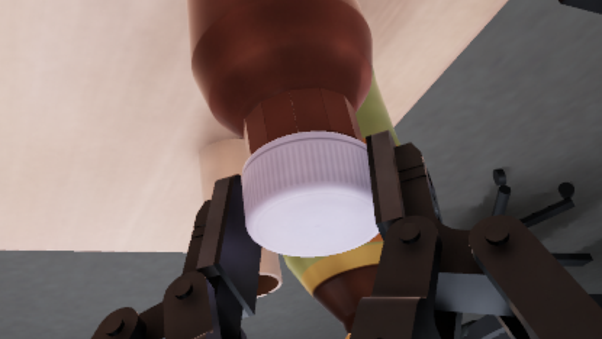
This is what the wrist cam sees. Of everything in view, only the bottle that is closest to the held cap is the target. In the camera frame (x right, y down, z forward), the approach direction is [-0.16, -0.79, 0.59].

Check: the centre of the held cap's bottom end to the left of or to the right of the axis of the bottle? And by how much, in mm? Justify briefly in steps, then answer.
Leading end at x=310, y=170, bottle at x=307, y=163
Gap along the axis ≈ 2.5 mm
Pushed straight on, it lands at x=308, y=163
Its miss has a component of 0.7 px right
Scale that way ≈ 3.28 px/mm
Offset = 0.7 / 3.28 = 0.2 mm
=> Right, 0.2 mm
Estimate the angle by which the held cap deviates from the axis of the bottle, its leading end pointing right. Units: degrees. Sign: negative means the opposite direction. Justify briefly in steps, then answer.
Leading end at x=310, y=170
10 mm back along its center line: x=313, y=199
If it were straight, that would be at x=316, y=200
The difference has a component of 3.3 px left
At about 3.42 px/mm, that's 3.3 / 3.42 = 1.0 mm
Its rear end leans asin(1.0 / 10) = 6° that way, so its leading end points right
=> 6
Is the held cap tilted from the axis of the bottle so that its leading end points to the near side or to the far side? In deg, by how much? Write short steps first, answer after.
If it were straight, the held cap would be seen about 61° from end-on
It's seen about 56° from end-on
Its rear end leans 61 - 56 = 5° to the near side, so its leading end points to the far side
=> Far side, 5°
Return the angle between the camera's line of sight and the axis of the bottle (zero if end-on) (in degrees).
60°
